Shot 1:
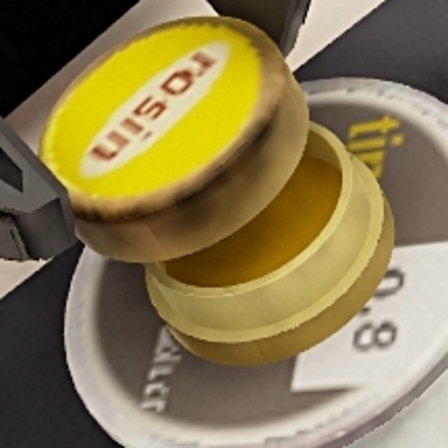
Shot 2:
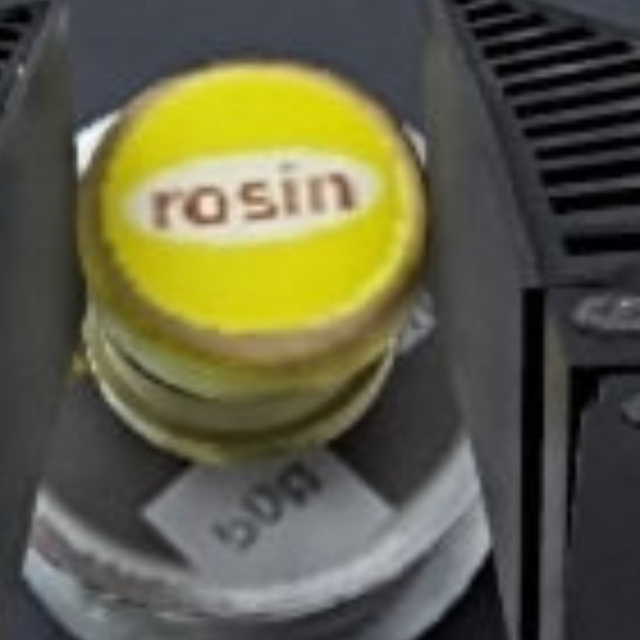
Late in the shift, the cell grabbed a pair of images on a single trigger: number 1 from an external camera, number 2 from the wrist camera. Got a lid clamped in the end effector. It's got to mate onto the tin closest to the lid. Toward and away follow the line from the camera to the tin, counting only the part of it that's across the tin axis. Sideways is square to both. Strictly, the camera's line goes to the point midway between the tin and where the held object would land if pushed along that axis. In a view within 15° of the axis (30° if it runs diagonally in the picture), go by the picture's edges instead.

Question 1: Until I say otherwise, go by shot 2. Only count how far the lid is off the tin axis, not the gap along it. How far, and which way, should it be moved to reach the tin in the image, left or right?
2.1 mm left
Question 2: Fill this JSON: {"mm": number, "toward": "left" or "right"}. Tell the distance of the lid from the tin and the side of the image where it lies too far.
{"mm": 2.1, "toward": "right"}
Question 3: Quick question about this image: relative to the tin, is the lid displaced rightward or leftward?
It's displaced rightward.
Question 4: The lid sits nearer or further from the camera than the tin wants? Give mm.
Nearer, 2.8 mm.
